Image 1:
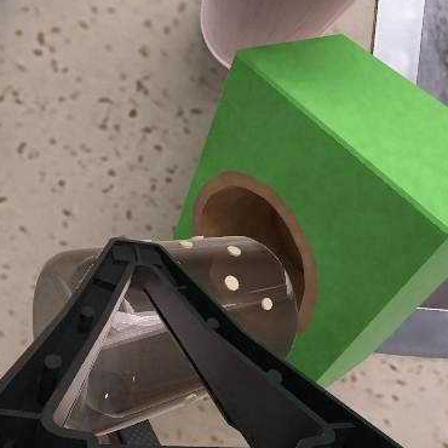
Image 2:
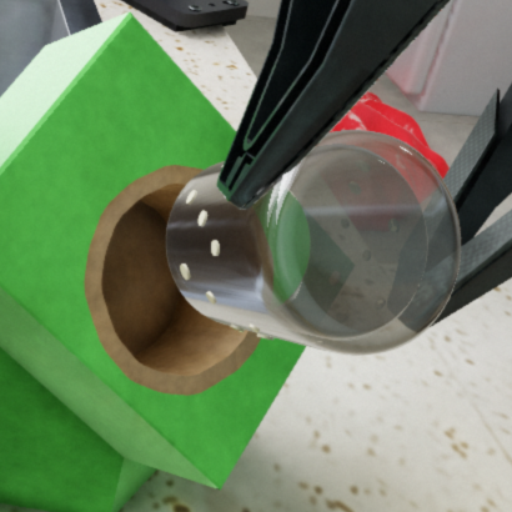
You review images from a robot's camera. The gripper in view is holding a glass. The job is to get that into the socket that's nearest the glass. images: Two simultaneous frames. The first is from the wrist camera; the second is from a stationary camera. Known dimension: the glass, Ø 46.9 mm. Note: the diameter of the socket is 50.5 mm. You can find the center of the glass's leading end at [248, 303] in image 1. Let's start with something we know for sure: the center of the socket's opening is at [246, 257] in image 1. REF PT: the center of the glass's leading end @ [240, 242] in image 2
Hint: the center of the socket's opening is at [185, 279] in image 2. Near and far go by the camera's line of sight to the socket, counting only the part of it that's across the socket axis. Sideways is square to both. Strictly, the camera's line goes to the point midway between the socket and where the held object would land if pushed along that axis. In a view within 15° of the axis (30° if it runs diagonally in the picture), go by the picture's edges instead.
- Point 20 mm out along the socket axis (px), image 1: [200, 278]
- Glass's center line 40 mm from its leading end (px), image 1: [138, 327]
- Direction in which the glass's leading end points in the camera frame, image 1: [0.83, -0.06, 0.55]
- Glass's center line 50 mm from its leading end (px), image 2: [340, 241]
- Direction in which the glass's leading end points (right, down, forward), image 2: [-0.32, 0.08, 0.94]
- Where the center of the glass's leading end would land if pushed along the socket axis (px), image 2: [216, 242]
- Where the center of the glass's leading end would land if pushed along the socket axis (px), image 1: [271, 291]
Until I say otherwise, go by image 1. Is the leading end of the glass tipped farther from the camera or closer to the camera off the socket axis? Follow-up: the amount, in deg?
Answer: Farther, 5 deg
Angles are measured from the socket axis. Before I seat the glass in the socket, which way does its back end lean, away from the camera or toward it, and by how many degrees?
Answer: Toward the camera, by 5 degrees.
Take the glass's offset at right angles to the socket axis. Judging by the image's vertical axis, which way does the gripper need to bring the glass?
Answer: Up
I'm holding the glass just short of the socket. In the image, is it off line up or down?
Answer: down
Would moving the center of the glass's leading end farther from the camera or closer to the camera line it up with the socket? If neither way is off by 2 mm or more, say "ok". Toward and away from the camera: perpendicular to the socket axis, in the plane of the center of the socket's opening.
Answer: Farther
